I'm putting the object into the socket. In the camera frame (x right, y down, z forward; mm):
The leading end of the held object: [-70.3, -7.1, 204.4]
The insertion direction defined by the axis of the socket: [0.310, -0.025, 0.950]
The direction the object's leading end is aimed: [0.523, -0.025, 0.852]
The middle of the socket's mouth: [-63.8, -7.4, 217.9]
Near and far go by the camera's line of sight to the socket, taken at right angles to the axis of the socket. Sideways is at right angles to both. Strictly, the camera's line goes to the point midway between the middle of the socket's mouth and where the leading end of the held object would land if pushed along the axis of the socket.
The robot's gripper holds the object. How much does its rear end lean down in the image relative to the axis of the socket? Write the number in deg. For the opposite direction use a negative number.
0
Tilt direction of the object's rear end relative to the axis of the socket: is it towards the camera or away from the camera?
away
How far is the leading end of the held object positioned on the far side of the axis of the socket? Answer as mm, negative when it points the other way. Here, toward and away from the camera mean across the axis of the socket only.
2.0
